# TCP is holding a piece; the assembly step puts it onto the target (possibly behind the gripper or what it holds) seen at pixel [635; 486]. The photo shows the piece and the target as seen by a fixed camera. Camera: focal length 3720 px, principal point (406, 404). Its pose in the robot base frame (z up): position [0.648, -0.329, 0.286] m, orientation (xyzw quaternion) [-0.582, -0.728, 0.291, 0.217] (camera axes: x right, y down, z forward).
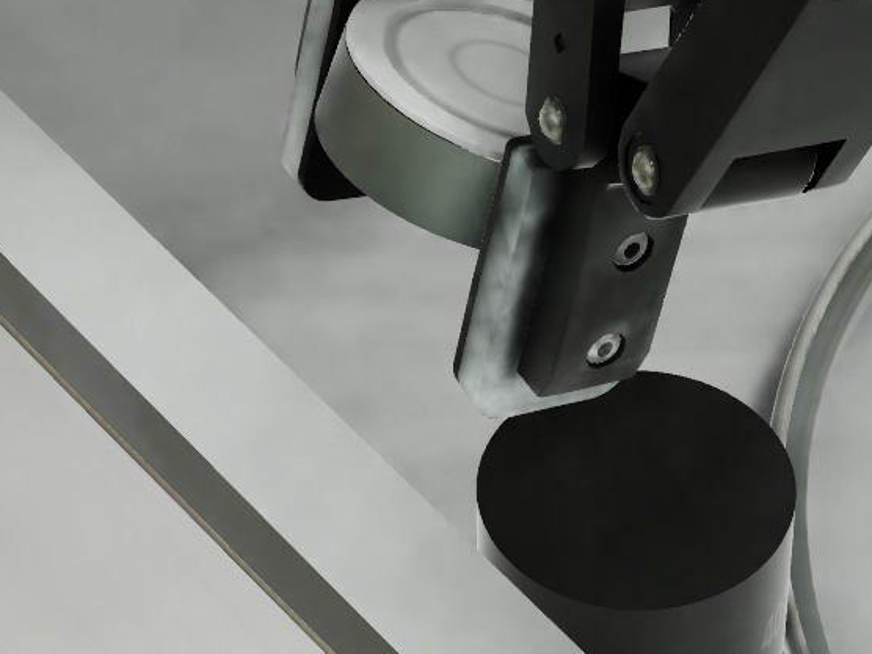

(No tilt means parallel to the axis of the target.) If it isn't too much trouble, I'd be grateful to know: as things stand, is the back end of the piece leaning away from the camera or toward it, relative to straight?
Away

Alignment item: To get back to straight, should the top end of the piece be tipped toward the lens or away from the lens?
The top end should be tipped 14° toward the lens.

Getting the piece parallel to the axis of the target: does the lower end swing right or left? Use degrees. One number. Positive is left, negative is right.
-19

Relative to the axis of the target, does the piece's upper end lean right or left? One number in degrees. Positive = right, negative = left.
19

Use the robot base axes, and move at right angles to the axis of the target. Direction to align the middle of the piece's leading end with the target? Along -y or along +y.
+y

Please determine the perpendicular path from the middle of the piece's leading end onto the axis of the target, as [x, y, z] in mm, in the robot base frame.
[12.6, 23.2, 0.0]

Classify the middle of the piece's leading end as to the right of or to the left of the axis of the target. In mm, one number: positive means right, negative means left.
-20.3

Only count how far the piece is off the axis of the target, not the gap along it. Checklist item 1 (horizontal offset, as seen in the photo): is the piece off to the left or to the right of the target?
Left

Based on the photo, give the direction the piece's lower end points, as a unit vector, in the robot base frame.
[0.29, -0.27, -0.92]

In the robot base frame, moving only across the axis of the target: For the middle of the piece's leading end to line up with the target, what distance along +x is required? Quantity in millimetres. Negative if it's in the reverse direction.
12.6

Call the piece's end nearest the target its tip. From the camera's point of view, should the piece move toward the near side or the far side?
Toward the near side.

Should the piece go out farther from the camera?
No
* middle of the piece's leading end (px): (473, 161)
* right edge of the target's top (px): (797, 488)
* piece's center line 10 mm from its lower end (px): (500, 92)
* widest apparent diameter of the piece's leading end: 333 px
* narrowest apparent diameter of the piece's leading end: 157 px
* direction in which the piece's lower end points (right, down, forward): [-0.31, 0.79, 0.53]
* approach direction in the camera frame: [0.02, 0.68, 0.74]
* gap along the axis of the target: 39.9 mm
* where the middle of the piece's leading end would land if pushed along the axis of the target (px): (476, 386)
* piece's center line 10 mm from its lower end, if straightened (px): (472, 100)
